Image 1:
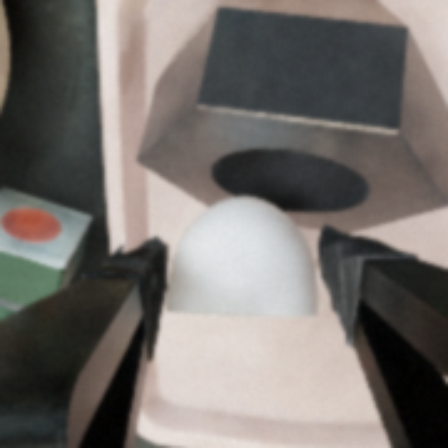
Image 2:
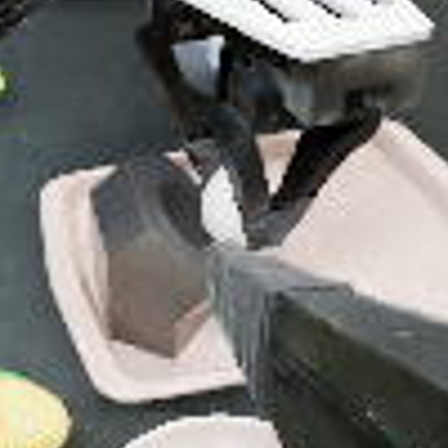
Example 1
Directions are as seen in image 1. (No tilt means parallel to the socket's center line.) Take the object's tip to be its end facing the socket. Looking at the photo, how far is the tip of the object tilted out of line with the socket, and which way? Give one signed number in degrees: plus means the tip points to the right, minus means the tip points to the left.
-8°
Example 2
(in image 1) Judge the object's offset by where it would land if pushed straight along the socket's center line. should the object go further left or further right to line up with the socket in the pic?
further right
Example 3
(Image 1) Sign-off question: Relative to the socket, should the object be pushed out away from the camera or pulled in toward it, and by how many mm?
In toward the camera, 3 mm
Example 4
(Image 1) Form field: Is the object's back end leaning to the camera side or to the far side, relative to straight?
The back end leans 9° to the far side.
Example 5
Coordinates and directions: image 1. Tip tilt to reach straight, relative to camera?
9° away from the camera.
